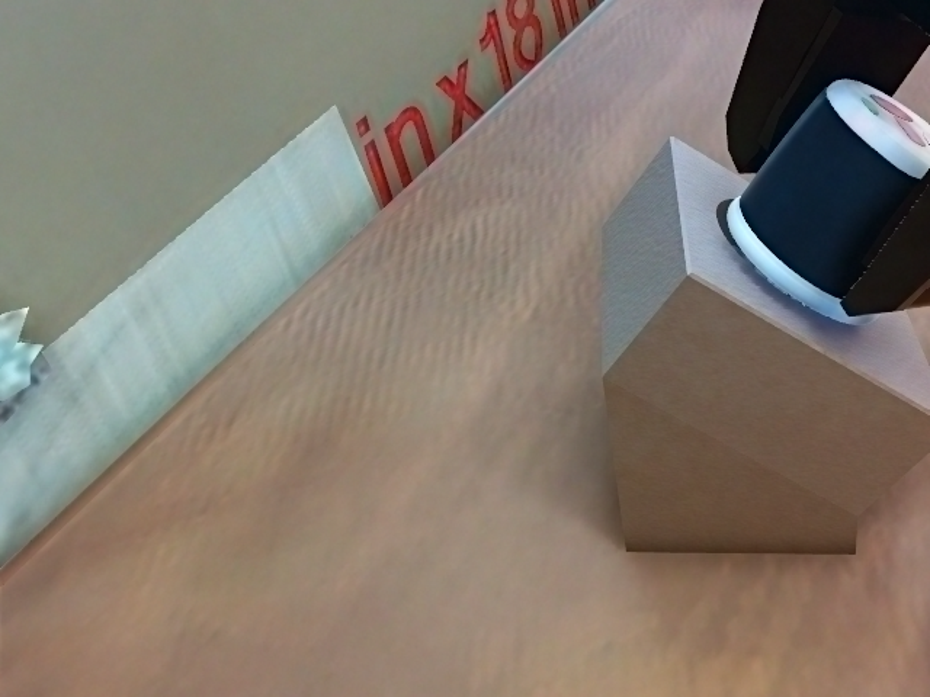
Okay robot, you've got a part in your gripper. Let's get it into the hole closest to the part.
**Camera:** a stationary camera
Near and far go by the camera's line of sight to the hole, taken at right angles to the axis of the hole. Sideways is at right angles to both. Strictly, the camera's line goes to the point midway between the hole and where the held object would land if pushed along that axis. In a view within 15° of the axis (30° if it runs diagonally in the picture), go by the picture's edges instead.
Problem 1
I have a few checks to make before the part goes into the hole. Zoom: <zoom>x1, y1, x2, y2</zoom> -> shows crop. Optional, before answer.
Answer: <zoom>500, 0, 930, 430</zoom>
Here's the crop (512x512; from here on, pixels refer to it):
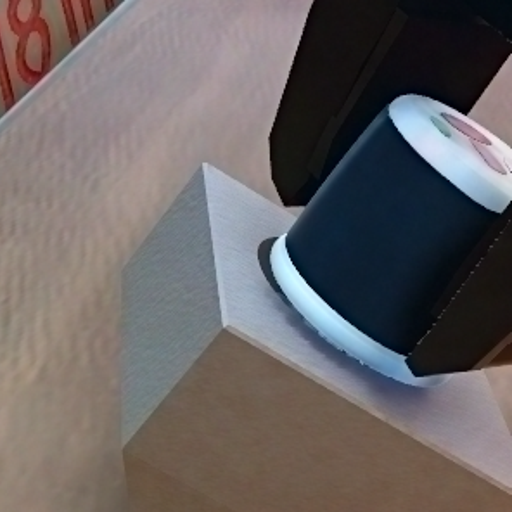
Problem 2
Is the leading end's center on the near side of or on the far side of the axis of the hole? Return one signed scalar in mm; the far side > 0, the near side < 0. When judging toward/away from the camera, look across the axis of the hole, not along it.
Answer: -8.5
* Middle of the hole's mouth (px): (347, 307)
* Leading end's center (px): (354, 315)
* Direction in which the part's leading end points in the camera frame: [-0.50, 0.69, 0.52]
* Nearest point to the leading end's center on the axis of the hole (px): (358, 295)
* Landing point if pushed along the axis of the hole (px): (342, 327)
